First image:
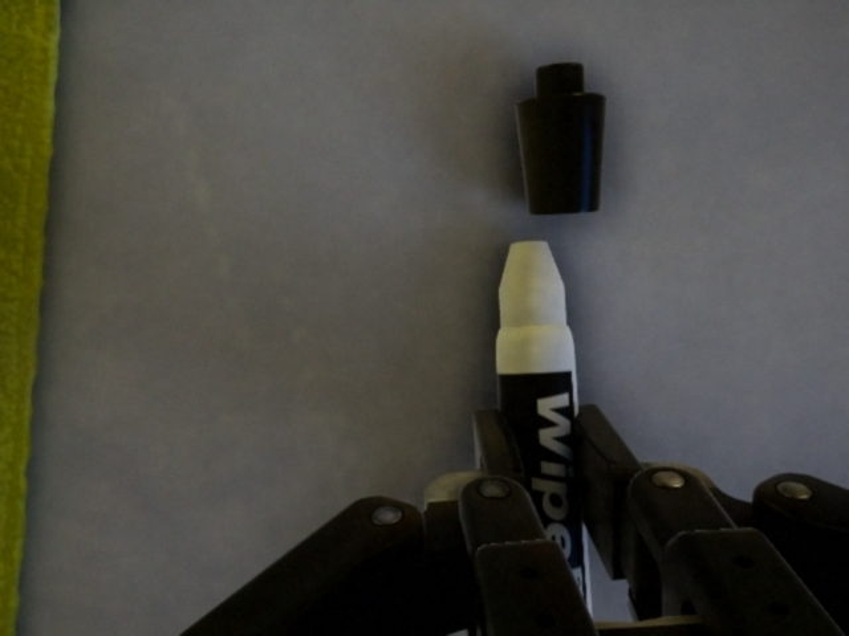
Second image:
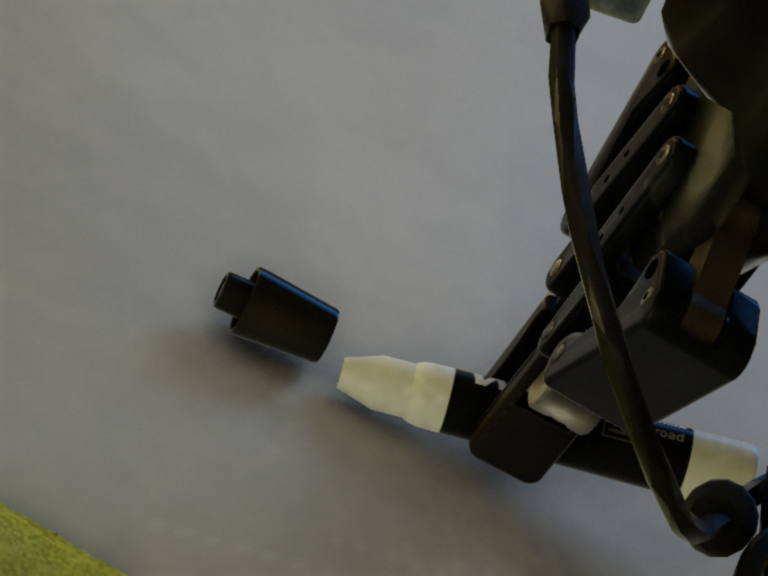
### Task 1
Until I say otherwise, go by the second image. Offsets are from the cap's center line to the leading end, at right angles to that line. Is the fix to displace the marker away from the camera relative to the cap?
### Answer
Yes

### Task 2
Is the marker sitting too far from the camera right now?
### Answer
No

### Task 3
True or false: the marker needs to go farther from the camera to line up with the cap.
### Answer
True

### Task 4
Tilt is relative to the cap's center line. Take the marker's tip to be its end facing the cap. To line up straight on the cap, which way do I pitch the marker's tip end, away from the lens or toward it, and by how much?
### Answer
Toward the lens, 8°

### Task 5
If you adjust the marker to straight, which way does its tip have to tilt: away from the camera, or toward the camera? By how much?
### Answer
Toward the camera, 8 degrees

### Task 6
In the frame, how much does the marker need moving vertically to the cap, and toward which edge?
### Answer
7.0 mm, toward the top edge

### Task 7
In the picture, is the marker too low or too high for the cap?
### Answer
It's too low in the picture.

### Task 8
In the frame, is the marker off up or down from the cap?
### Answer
down

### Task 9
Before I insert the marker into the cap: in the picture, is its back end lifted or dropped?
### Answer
Lifted

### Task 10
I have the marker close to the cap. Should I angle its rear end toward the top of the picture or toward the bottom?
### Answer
Bottom

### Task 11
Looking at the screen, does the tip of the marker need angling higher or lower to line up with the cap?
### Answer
Higher
